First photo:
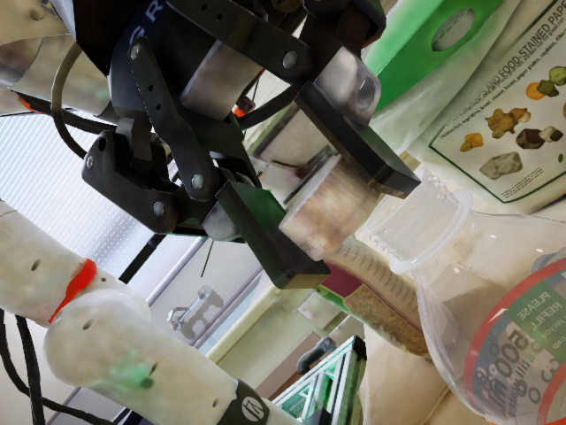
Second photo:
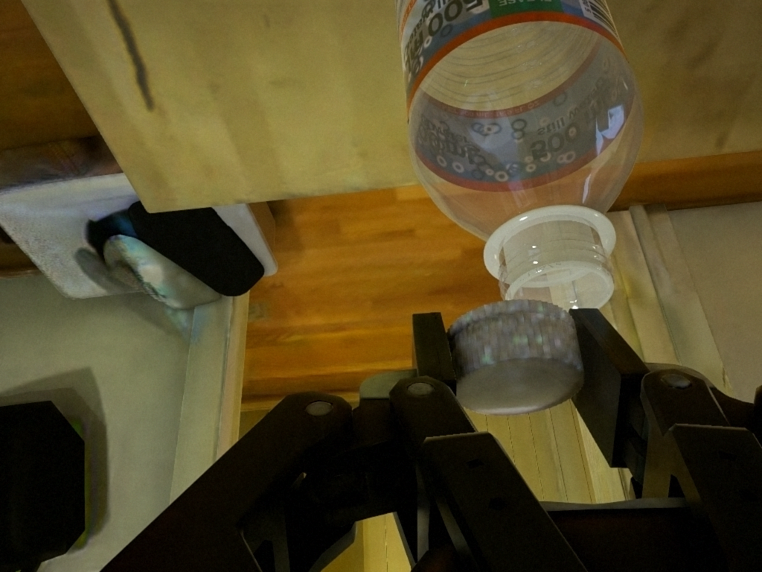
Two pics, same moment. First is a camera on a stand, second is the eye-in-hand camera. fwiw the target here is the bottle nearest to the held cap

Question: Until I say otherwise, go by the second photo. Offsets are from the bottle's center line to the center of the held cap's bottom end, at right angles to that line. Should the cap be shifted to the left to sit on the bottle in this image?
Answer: No

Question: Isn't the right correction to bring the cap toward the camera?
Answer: Yes
